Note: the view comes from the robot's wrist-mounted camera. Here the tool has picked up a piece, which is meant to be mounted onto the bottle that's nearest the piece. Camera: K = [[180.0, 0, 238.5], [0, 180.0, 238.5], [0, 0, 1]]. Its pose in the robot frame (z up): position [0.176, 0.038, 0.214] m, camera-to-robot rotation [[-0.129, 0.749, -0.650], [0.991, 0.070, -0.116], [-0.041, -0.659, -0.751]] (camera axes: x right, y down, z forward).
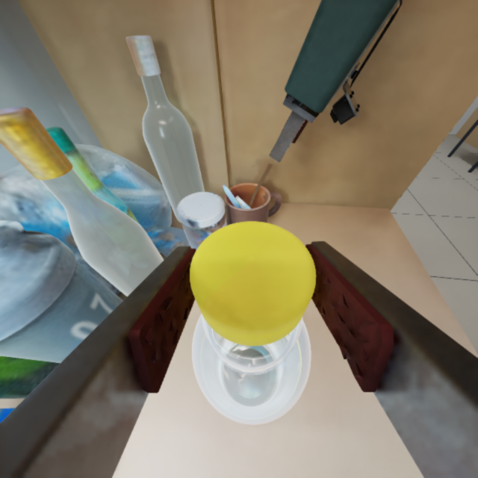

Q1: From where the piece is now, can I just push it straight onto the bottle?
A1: Not yet. Shift the piece 6.3 mm toward the viewer. Then slide it straight on.
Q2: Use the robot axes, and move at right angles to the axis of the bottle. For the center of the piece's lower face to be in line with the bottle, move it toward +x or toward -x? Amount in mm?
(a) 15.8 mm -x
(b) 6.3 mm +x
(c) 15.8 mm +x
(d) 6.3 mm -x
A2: b
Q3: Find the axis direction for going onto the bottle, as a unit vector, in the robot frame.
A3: [0.00, 0.00, -1.00]
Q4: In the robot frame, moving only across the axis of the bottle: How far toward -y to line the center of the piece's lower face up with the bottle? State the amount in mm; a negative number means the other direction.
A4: -0.6
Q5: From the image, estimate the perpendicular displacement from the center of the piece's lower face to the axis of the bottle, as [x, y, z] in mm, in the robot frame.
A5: [6.3, 0.6, 0.0]
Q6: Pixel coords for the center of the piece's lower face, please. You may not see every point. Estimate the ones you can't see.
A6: [251, 286]
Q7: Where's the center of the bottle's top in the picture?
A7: [251, 306]
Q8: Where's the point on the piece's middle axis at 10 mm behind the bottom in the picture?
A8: [251, 272]
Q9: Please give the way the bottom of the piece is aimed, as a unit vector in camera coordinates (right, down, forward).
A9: [0.04, 0.68, 0.73]
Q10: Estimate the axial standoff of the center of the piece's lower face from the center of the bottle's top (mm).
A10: 3.0
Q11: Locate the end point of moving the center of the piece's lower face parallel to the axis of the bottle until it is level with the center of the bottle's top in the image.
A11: [251, 289]
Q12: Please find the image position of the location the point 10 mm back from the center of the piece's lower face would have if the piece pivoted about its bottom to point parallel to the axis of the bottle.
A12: [251, 273]
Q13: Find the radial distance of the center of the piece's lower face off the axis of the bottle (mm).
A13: 6.4
